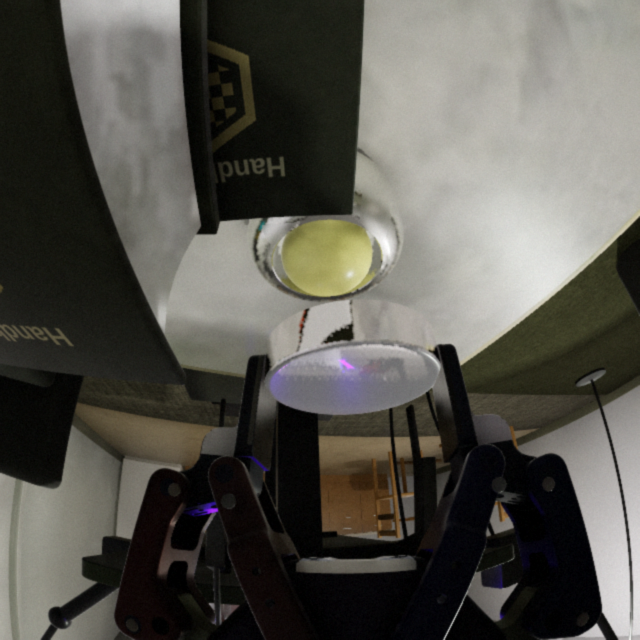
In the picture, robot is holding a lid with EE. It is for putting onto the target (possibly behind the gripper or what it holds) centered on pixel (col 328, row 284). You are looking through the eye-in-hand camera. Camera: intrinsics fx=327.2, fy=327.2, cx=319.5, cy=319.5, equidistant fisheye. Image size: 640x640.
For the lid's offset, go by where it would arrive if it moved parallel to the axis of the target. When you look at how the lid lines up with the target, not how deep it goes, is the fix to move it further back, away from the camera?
No
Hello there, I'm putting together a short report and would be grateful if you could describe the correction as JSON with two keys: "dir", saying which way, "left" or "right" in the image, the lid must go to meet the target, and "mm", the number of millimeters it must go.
{"dir": "left", "mm": 6.5}
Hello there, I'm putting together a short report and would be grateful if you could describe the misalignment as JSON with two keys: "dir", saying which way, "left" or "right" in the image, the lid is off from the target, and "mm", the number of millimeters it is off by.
{"dir": "right", "mm": 6.5}
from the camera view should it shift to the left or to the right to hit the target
to the left
